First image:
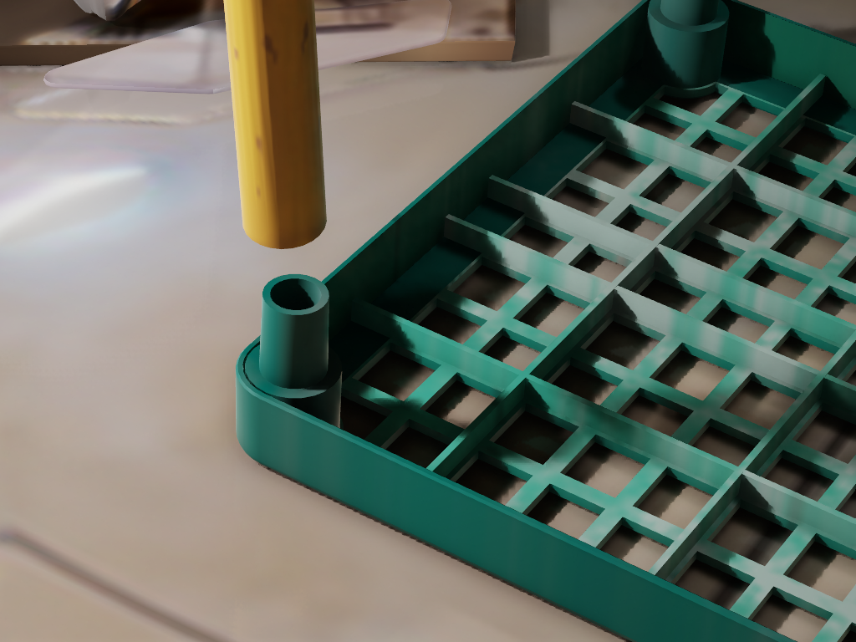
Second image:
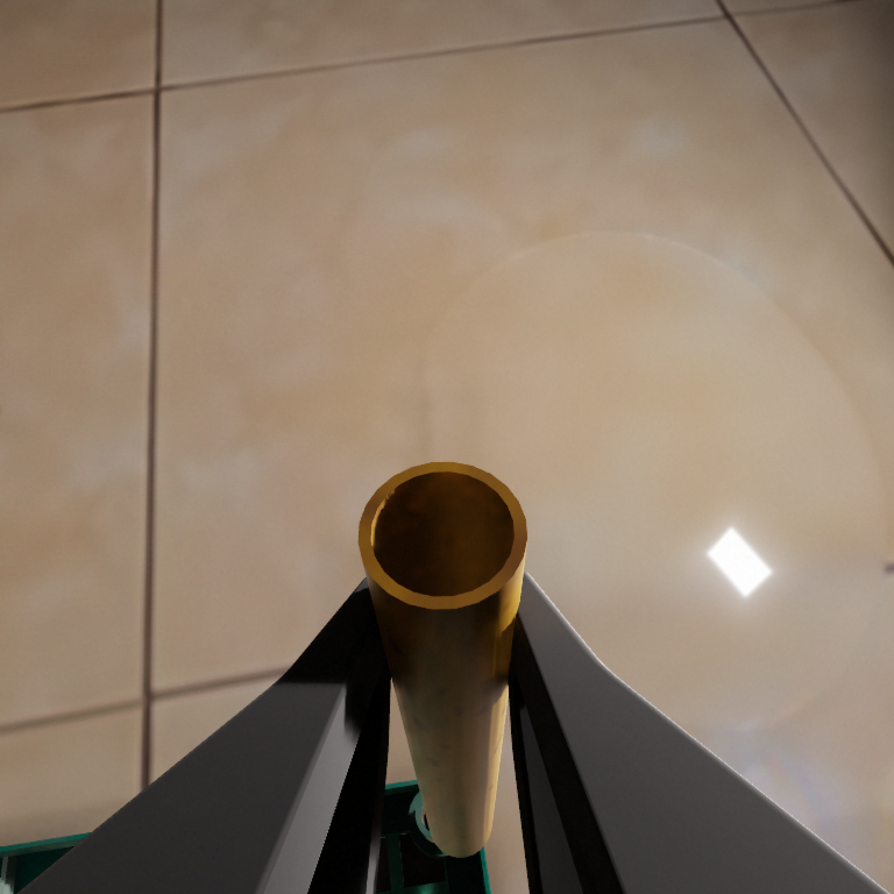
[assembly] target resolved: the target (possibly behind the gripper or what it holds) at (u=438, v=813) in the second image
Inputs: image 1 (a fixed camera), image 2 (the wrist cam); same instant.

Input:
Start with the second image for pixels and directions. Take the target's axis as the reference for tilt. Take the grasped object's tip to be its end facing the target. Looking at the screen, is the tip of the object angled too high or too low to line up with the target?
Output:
Too low
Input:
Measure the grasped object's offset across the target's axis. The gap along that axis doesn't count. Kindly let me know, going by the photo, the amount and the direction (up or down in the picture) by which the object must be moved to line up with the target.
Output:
Up, 3.2 mm
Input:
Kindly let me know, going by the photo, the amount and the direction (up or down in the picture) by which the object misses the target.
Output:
Down, 3.2 mm
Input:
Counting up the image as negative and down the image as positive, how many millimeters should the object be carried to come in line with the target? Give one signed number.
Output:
-3.2 mm
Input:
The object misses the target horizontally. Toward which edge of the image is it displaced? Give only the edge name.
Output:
right
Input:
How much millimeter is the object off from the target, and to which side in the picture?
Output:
7.1 mm to the right
